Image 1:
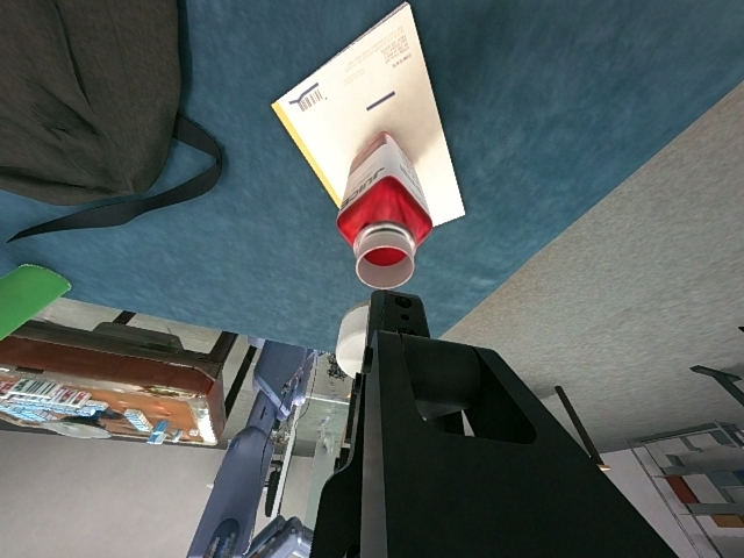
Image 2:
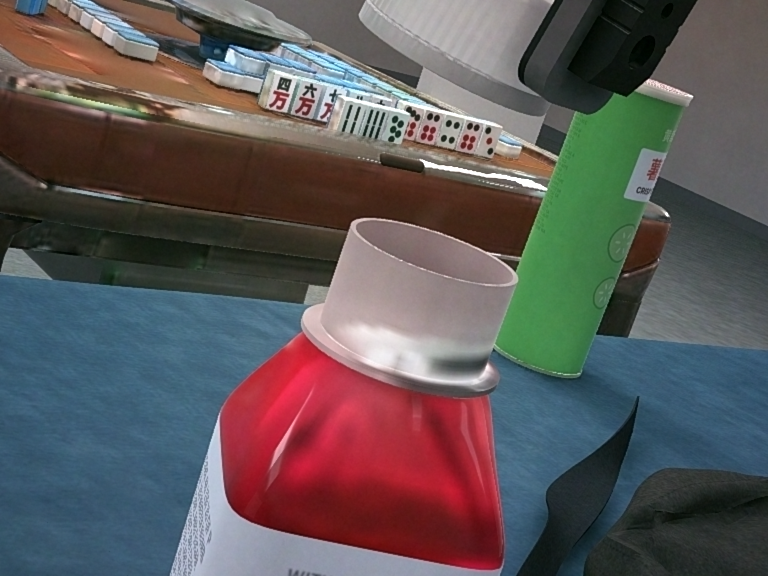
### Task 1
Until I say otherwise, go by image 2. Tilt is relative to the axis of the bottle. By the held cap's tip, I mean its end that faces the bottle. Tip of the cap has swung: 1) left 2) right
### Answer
1

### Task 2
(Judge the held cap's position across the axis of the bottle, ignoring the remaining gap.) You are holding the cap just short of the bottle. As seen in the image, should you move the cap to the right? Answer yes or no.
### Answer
Yes

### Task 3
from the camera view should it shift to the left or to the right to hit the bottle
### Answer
to the right

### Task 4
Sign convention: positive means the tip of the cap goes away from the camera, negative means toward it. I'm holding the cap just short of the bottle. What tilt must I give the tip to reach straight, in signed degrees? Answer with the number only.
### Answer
-4

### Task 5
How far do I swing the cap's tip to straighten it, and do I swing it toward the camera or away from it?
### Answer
4°, toward the camera

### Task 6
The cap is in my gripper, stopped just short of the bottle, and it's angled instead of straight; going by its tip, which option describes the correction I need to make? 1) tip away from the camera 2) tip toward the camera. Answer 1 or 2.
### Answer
2

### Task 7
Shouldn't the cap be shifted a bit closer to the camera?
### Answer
Yes

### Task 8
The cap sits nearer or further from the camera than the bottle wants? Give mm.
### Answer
Further, 6.9 mm.
